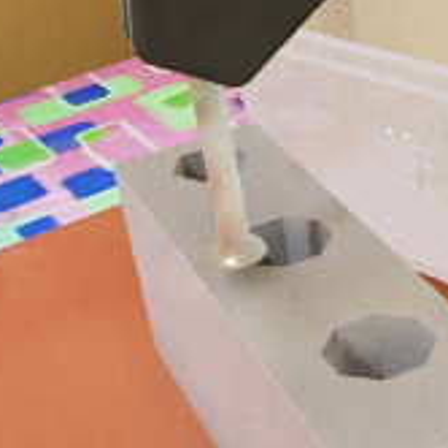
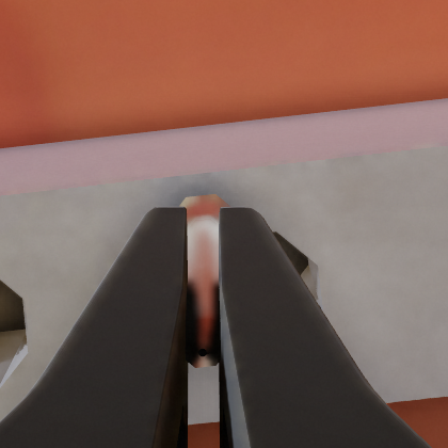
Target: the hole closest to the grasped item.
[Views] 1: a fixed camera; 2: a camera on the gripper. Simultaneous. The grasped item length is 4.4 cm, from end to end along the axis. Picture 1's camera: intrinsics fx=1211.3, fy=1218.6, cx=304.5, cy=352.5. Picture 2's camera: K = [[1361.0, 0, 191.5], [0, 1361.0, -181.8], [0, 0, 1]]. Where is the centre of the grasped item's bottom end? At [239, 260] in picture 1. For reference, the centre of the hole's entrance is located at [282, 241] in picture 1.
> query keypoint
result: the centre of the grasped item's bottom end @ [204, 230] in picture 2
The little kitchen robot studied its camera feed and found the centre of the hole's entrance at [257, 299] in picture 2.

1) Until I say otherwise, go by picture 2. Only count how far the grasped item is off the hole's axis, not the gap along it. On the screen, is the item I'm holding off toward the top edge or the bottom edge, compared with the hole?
top
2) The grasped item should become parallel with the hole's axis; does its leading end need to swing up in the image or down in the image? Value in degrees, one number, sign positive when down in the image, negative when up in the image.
0
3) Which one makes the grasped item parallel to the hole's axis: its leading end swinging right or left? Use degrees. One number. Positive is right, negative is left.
0
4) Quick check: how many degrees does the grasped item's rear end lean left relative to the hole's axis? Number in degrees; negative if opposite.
0
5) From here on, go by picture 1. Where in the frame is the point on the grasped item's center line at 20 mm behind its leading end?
[212, 122]
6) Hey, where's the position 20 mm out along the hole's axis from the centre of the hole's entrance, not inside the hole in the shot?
[261, 109]
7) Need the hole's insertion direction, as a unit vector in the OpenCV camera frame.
[0.13, 0.82, 0.56]
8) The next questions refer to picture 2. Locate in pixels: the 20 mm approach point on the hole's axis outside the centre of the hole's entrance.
[263, 356]
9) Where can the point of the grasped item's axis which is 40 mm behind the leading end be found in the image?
[202, 336]
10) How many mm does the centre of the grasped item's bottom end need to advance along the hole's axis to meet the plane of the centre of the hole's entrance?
2.0 mm
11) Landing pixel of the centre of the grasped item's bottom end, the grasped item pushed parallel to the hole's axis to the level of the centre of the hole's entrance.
[205, 226]
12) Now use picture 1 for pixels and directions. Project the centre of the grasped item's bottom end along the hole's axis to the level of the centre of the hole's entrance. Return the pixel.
[241, 272]
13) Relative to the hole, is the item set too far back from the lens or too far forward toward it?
Too far forward toward the lens, 6.7 mm.
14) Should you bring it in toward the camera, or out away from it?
Out away from it
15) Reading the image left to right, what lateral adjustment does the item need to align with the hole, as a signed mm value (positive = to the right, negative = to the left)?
+6.3 mm
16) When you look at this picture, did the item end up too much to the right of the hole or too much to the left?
left
